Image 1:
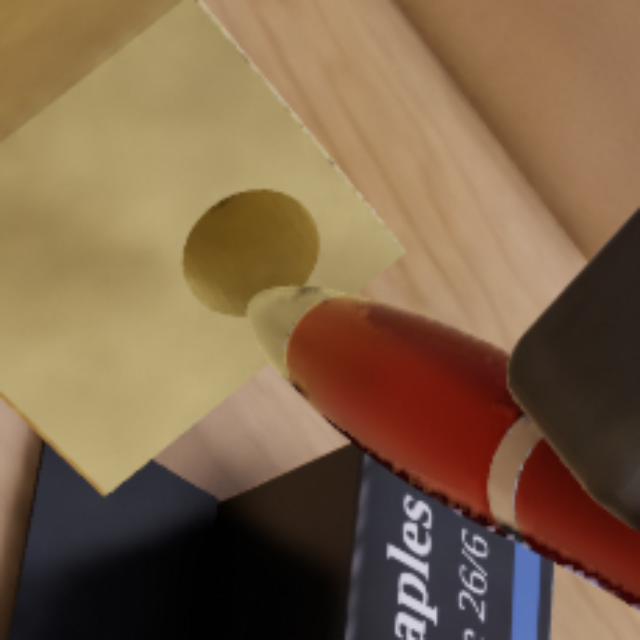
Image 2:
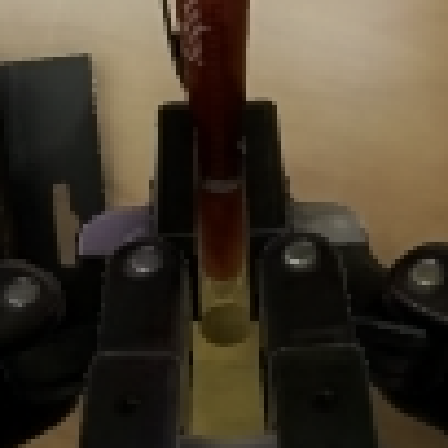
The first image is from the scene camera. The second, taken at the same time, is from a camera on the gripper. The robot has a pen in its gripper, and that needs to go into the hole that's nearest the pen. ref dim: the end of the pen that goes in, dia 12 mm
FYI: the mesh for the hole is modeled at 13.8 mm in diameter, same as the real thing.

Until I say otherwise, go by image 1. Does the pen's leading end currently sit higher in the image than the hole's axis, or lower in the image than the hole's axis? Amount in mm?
lower, 1.5 mm
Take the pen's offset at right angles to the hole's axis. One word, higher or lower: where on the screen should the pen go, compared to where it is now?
higher
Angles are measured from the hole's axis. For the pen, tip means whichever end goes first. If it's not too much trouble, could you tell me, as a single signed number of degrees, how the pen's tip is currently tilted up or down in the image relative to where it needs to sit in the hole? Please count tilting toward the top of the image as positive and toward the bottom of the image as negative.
-10°
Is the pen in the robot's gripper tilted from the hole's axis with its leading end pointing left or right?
left
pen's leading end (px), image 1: (264, 309)
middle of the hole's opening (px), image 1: (251, 253)
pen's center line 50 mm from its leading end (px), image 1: (536, 462)
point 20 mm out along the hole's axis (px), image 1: (312, 343)
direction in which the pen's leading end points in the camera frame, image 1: [-0.57, -0.18, 0.80]
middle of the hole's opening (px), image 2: (226, 324)
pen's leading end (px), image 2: (224, 294)
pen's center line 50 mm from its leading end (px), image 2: (219, 176)
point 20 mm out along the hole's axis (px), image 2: (223, 269)
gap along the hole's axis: 8.9 mm
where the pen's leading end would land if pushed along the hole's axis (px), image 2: (225, 318)
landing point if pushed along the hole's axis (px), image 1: (239, 270)
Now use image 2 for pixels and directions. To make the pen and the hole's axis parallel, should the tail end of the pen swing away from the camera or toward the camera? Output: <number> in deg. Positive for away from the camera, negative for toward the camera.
14
